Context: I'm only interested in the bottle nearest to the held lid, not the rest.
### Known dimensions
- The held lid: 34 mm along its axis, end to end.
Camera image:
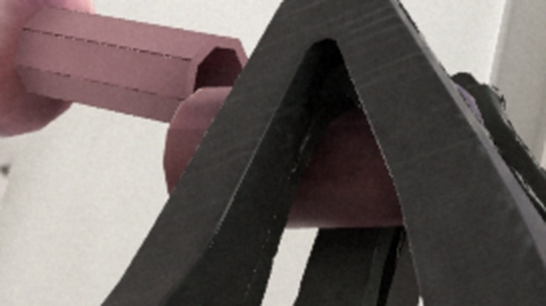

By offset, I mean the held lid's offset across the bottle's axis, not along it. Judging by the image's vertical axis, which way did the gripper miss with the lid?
Down

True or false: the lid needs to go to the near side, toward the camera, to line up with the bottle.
False

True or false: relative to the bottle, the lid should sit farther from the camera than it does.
True

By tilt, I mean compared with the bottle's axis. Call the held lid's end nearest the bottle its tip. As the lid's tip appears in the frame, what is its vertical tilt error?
Tip tilted down

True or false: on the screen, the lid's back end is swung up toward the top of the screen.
True
